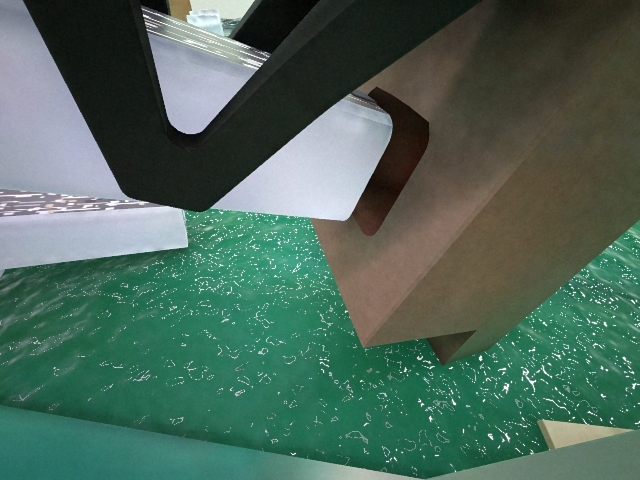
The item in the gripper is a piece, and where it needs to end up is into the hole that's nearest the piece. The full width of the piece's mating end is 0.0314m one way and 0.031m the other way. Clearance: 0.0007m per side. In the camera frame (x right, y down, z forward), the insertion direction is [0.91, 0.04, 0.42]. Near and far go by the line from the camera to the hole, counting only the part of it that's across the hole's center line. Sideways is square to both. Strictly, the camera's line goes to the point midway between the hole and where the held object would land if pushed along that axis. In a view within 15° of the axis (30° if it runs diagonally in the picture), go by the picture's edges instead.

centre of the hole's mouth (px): (370, 161)
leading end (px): (346, 152)
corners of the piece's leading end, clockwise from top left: (347, 79), (401, 120), (344, 227), (313, 171)
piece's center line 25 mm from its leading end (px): (260, 132)
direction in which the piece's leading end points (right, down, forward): [0.89, 0.05, 0.46]
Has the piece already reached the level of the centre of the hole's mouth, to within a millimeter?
no
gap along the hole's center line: 5 mm
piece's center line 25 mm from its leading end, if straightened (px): (259, 134)
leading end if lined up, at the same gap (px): (356, 158)
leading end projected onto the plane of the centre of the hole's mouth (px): (359, 155)
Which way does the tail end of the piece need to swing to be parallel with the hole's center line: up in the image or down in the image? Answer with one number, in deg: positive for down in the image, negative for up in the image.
1
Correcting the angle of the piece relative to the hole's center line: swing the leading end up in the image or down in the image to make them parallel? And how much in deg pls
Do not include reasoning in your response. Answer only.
1 degree up
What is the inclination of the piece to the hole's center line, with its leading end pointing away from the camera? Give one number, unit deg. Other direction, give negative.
2
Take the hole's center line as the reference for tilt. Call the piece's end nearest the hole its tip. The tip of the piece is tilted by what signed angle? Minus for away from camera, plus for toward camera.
-2°
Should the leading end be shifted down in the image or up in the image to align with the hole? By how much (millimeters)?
1 mm down
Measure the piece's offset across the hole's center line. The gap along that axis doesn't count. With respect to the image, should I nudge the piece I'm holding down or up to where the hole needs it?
down
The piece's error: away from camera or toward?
Away from the camera.
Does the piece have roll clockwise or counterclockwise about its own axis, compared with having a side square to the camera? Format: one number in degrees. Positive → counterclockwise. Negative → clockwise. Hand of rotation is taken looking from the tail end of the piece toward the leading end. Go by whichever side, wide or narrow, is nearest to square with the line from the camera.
-20
